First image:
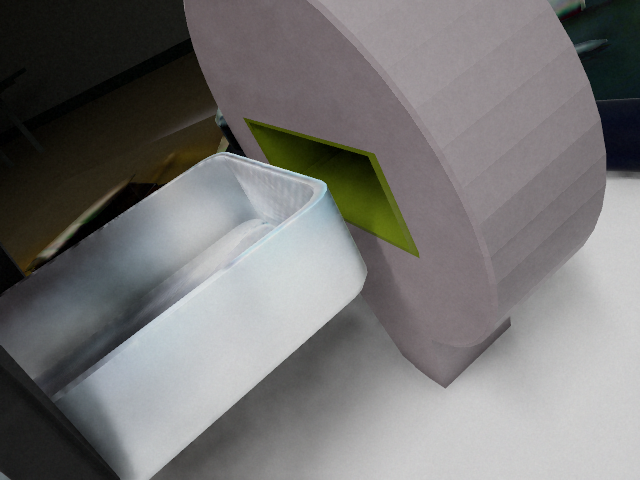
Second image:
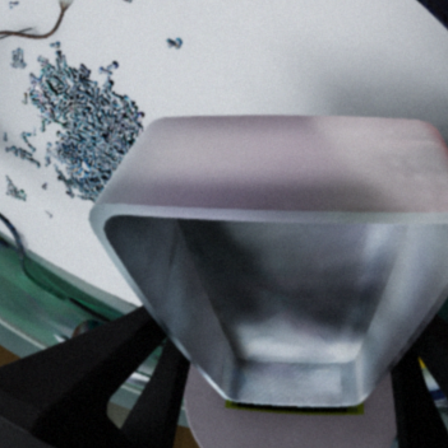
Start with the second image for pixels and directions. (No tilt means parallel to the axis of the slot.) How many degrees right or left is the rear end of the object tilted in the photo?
3° left.
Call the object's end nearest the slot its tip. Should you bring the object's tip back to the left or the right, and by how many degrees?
The left, 3°
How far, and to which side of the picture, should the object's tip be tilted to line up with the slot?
3° to the left
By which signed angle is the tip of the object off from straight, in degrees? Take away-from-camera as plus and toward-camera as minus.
+2°
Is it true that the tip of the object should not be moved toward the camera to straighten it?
No
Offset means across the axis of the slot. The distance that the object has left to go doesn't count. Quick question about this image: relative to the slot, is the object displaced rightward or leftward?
It's displaced leftward.
